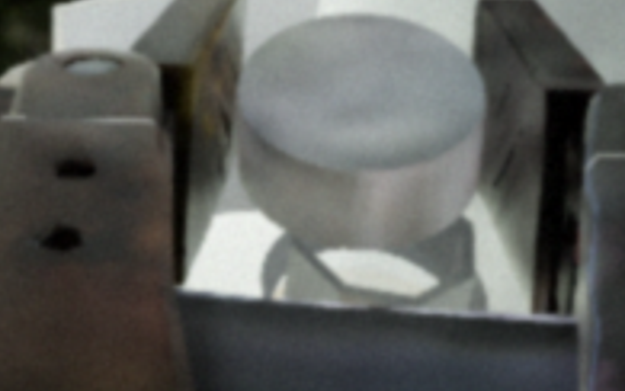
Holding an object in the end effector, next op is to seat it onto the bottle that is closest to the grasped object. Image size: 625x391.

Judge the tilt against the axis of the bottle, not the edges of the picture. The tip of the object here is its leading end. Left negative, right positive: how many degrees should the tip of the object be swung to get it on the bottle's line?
-6°

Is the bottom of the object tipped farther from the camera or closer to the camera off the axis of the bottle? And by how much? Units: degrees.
farther, 6 degrees

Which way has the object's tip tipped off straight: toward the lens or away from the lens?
Away from the lens, by 6°.

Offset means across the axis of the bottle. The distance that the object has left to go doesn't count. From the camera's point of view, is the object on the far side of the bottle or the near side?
The far side
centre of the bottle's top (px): (384, 233)
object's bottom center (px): (358, 160)
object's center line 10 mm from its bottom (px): (361, 90)
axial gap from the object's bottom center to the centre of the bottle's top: 7.9 mm
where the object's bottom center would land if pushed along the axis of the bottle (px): (349, 215)
